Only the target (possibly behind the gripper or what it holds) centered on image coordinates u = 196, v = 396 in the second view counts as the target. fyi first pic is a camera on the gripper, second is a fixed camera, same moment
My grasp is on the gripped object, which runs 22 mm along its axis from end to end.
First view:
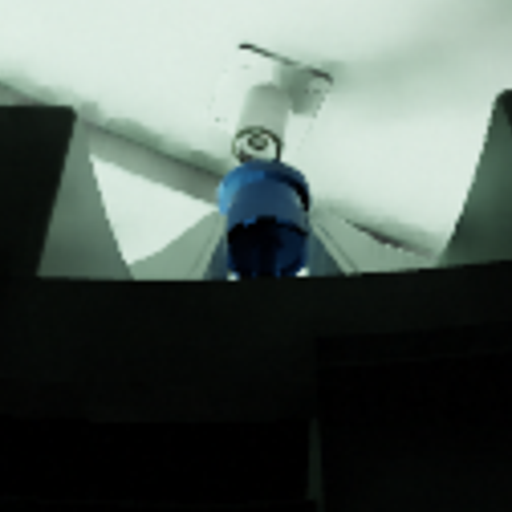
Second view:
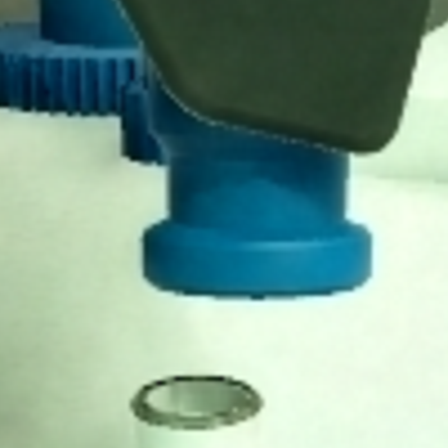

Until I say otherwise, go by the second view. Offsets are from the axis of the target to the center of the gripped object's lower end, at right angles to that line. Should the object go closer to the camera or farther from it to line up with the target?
Closer
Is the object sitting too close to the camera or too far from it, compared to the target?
Too far
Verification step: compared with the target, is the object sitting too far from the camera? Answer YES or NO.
YES
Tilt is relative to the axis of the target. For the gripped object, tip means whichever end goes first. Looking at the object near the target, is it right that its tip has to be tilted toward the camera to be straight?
No
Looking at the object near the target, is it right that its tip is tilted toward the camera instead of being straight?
Yes
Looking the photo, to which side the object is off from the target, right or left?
Right
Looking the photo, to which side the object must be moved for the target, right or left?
Left
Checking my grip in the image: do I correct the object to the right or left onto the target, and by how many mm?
Left, 4 mm
